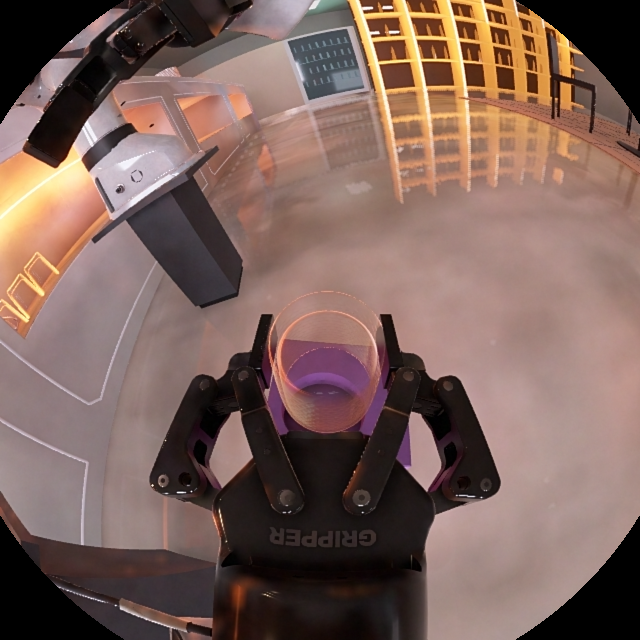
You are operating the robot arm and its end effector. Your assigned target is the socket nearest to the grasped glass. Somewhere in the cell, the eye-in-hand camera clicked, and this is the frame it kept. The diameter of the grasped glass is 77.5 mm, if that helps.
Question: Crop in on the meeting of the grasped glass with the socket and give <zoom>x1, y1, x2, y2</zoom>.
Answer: <zoom>220, 210, 480, 470</zoom>
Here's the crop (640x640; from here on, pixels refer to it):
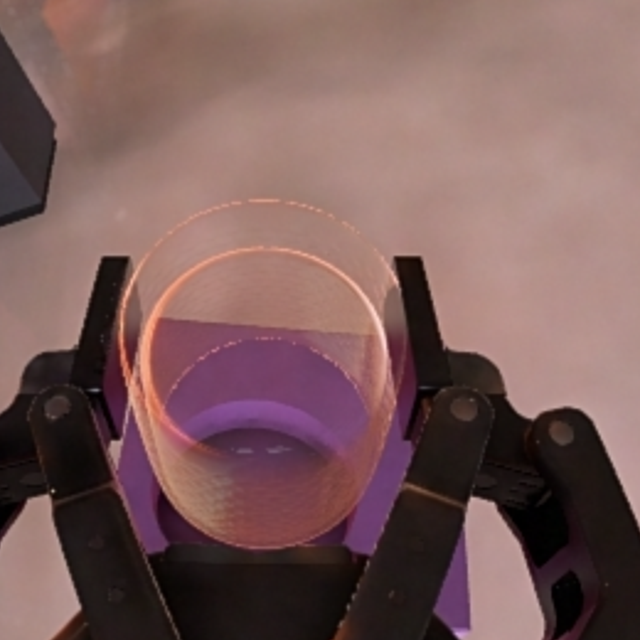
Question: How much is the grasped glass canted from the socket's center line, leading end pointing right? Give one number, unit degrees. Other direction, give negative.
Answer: 2
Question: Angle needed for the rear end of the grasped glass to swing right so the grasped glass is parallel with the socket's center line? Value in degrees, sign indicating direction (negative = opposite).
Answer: 2
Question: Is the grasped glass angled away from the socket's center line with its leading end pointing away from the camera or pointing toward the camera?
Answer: Away
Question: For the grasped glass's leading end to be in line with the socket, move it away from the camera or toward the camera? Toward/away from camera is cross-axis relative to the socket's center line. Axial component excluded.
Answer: Toward
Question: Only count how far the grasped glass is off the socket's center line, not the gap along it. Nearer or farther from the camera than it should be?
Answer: farther
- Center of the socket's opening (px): (255, 487)
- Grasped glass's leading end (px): (264, 436)
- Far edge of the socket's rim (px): (264, 400)
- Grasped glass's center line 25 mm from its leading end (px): (264, 414)
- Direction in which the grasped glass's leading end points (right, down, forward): [0.03, 0.51, 0.86]
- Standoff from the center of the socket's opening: 35.0 mm
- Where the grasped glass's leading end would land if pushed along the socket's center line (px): (259, 478)
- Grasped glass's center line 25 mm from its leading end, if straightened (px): (269, 397)
